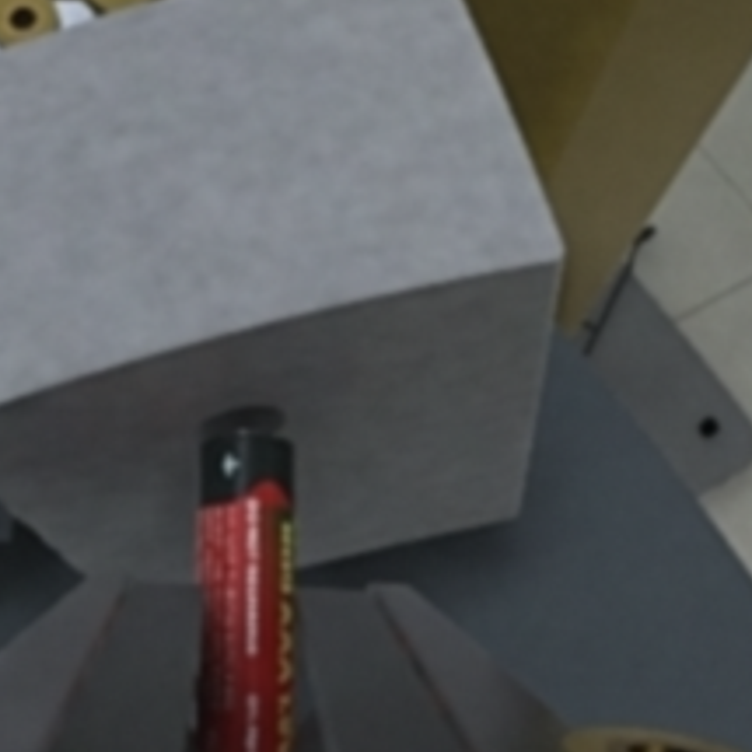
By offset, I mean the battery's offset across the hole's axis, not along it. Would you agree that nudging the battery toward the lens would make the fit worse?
Yes
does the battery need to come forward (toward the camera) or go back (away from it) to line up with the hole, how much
back, 8 mm
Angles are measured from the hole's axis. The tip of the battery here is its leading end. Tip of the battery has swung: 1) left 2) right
2
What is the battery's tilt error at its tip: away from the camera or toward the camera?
The tip is off by 9° toward the camera.
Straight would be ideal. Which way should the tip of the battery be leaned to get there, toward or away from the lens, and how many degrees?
Away from the lens, 9°
